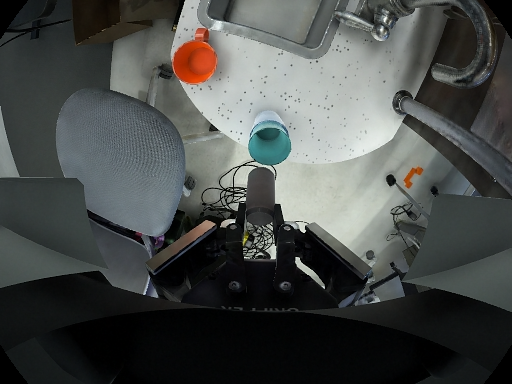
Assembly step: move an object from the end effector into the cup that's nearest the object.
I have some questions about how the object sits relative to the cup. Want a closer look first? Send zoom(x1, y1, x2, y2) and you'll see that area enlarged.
zoom(160, 90, 310, 240)
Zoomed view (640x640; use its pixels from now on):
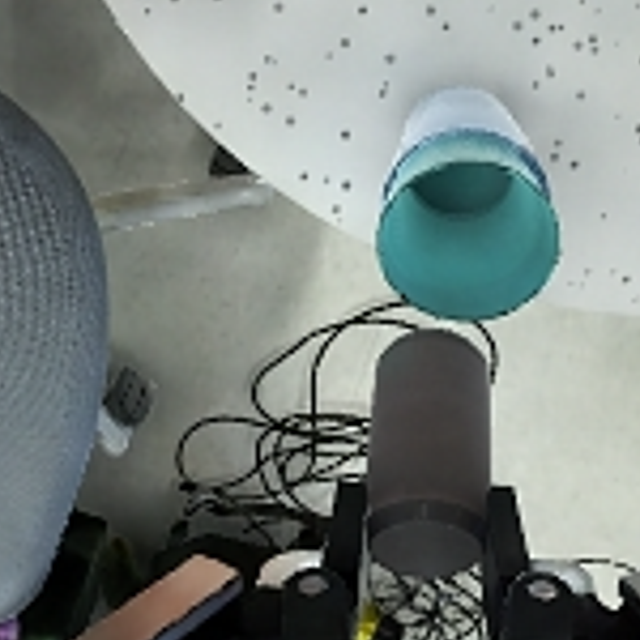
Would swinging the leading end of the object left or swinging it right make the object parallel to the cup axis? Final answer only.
Left
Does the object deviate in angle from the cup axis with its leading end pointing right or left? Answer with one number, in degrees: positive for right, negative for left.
+3
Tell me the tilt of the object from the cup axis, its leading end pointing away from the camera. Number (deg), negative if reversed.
-13
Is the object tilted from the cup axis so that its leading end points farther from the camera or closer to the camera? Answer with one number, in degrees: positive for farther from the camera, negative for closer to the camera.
-13
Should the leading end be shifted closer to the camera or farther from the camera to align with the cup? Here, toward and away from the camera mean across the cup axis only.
Closer
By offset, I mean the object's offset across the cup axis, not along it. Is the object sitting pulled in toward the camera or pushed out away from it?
Pushed out away from the camera, 18.2 mm.
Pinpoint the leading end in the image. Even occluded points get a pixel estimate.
(433, 362)
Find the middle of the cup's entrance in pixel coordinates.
(468, 245)
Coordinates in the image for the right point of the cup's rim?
(555, 242)
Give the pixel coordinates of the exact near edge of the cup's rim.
(465, 163)
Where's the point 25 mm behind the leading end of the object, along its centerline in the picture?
(429, 442)
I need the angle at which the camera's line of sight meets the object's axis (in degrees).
46
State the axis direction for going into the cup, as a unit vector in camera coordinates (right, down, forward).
[0.02, -0.62, 0.79]
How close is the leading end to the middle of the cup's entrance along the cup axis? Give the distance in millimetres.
Can't tell exactly from this far: probably 11 to 35 mm. A closer look would settle it.
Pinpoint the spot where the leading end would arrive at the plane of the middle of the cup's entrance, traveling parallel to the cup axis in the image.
(432, 307)
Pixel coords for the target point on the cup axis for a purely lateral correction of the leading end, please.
(473, 295)
